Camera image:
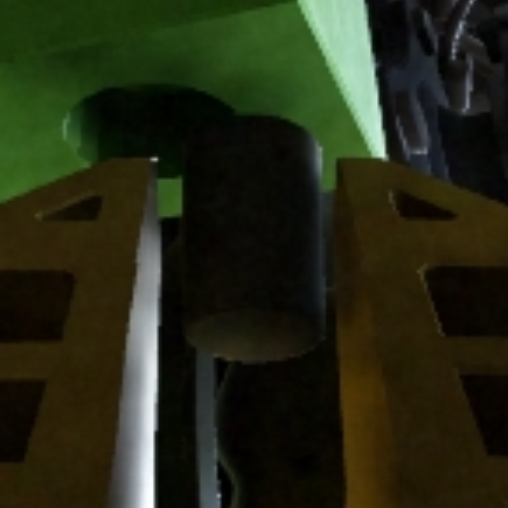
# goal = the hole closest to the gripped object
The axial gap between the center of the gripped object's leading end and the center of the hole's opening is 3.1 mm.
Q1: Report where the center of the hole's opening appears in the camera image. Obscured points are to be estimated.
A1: (154, 133)

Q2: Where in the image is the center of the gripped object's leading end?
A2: (251, 149)

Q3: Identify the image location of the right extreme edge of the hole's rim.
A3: (245, 134)

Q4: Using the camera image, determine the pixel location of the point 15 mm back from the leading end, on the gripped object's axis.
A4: (253, 301)

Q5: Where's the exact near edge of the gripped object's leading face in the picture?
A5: (253, 110)

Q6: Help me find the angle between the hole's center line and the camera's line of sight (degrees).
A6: 60 deg

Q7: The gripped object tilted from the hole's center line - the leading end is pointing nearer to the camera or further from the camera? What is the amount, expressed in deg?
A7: Further, 1 deg

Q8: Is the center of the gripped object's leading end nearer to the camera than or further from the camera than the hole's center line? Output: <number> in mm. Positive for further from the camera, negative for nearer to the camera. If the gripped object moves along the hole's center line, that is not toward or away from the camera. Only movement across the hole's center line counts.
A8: -2

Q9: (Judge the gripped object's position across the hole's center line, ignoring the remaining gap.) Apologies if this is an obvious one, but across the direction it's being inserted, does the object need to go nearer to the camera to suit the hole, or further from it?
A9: further
